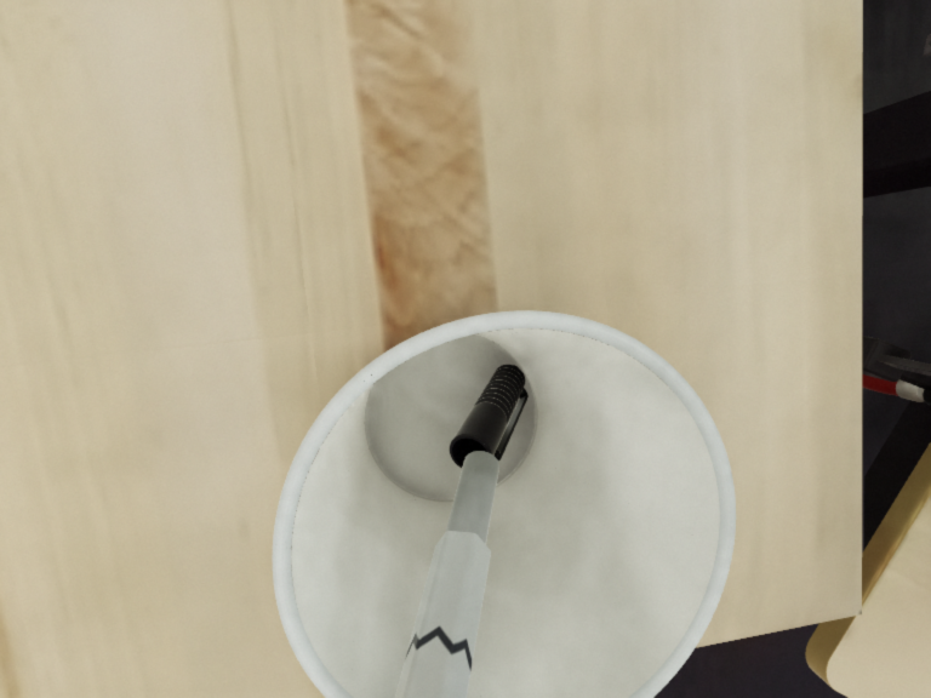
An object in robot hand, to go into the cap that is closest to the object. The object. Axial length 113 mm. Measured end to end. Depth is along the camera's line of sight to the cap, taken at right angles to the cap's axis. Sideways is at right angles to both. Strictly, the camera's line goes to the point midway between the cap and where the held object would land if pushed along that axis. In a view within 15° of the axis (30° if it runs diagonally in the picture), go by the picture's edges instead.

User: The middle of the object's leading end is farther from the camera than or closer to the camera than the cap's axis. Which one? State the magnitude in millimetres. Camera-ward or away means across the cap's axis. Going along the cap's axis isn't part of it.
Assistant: 9.1 mm closer
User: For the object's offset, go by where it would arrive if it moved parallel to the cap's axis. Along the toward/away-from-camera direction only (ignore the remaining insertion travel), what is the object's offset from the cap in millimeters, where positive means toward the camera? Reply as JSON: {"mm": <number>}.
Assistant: {"mm": 9.1}
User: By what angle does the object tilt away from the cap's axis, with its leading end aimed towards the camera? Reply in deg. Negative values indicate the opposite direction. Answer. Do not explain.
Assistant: 0
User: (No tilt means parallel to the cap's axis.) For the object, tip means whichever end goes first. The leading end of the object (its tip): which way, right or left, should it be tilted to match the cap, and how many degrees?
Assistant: Right, 9°
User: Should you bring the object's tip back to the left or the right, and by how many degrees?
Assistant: The right, 9°
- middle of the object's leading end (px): [481, 464]
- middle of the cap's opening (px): [469, 454]
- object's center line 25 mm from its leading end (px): [464, 542]
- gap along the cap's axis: 12.5 mm
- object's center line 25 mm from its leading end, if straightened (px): [447, 534]
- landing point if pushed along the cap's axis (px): [494, 437]
